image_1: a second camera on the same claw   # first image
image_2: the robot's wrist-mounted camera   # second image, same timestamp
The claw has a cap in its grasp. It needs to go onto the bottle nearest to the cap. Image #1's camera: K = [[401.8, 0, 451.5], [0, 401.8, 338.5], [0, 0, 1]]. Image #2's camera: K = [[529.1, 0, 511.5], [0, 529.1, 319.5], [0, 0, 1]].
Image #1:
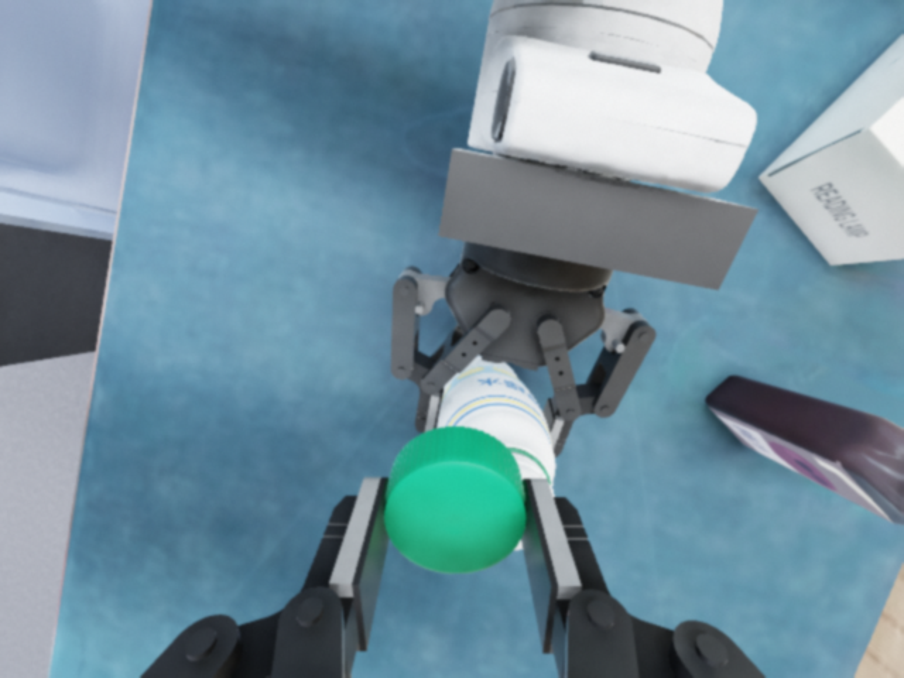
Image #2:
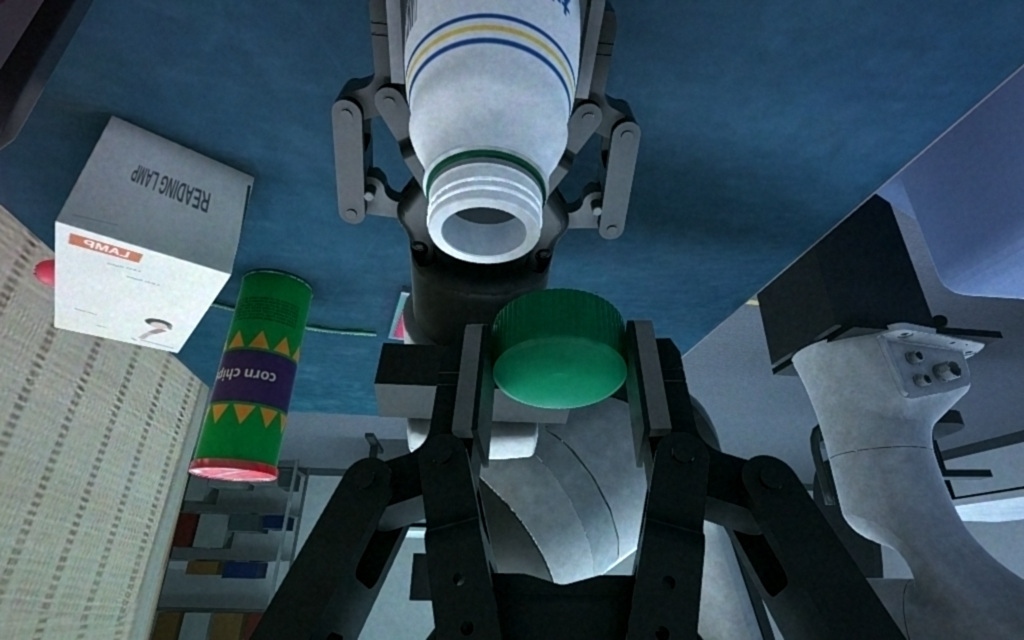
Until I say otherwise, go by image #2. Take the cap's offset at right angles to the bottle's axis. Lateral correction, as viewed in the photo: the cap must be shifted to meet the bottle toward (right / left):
Left
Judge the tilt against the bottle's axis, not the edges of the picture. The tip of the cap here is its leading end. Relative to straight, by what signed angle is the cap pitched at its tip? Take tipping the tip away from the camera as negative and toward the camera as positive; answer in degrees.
-13°
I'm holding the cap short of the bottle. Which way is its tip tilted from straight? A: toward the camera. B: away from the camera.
B
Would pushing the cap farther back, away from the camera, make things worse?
Yes
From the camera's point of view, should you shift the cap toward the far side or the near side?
The near side
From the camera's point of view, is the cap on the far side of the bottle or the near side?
The far side
